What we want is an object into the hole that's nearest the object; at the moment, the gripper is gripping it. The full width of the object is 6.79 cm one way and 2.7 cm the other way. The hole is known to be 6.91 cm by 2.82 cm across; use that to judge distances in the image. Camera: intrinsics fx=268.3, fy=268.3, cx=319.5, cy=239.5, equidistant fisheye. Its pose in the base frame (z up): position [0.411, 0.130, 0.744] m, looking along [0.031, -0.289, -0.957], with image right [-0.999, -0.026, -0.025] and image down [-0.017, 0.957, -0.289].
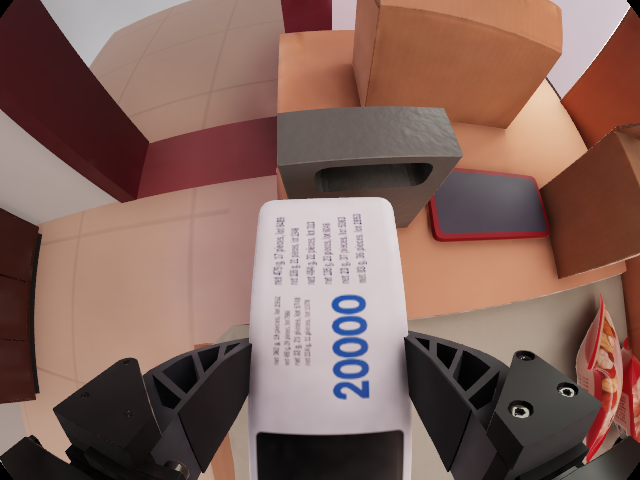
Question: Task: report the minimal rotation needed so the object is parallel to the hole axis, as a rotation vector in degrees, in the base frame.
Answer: [-9, -1, 4]

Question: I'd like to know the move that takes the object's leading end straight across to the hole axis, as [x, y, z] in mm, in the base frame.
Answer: [-29.6, -3.4, -3.3]

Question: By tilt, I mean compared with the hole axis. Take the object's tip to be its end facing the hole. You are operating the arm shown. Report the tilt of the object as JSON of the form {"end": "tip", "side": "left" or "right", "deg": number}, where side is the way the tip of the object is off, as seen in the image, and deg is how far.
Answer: {"end": "tip", "side": "right", "deg": 3}

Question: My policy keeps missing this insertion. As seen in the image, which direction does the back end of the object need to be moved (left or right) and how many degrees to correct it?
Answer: Right, 3 degrees

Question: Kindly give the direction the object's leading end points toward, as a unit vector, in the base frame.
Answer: [0.04, -0.99, -0.15]

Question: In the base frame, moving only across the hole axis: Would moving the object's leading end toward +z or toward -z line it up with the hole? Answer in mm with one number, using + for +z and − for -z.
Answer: -3

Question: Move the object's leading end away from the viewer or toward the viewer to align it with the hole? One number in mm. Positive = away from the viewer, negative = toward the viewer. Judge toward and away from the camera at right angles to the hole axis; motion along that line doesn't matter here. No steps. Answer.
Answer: 8

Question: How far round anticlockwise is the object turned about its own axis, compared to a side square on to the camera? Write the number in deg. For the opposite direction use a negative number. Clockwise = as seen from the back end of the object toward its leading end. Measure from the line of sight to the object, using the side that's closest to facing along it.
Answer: 1

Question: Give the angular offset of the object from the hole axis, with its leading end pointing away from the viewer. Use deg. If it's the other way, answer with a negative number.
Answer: 9

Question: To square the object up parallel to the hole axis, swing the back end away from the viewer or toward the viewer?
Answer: Away

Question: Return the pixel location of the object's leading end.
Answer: (325, 206)

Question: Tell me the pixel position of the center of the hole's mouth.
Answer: (374, 177)

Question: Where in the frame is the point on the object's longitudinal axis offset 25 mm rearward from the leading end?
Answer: (326, 250)

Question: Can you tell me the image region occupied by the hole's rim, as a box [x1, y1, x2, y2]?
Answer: [314, 163, 433, 192]

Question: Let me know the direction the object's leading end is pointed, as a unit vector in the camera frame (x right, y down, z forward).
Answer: [-0.01, -0.90, 0.43]

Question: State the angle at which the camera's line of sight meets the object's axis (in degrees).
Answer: 57

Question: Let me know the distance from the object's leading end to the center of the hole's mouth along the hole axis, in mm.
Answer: 17

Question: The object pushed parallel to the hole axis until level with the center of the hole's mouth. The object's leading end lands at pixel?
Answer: (322, 178)
